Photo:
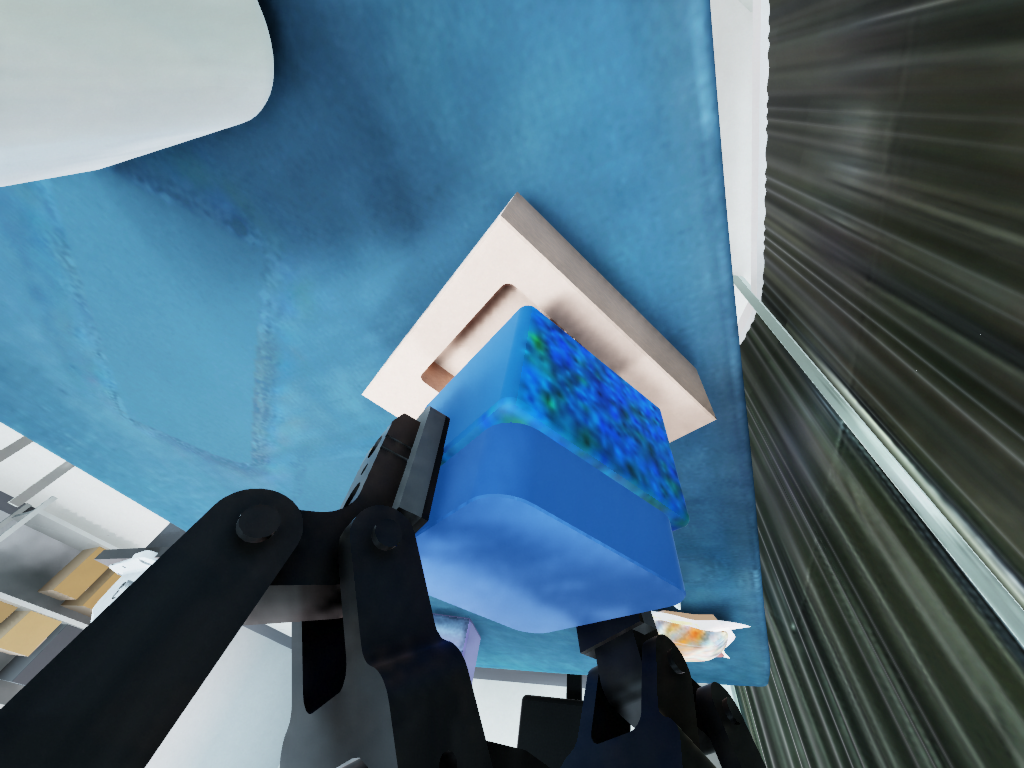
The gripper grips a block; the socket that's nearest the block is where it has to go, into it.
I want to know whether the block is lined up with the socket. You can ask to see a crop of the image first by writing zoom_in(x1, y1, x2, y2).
zoom_in(340, 100, 890, 650)
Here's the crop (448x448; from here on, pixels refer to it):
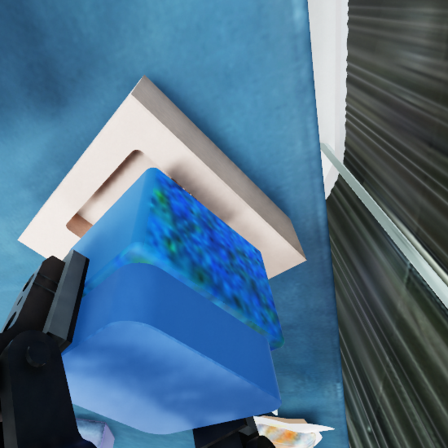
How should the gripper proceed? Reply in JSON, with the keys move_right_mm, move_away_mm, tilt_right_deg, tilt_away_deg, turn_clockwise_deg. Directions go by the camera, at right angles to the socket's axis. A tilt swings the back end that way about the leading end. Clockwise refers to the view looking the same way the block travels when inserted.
{"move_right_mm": -10.1, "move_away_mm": 6.2, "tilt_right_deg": -2, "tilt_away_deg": -1, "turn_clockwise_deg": 1}
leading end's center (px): (160, 253)
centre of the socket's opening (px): (144, 229)
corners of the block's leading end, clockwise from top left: (152, 163), (264, 254), (165, 311), (67, 252)
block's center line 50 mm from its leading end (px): (149, 359)
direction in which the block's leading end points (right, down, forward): [0.12, -0.65, 0.75]
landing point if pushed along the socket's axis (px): (164, 223)
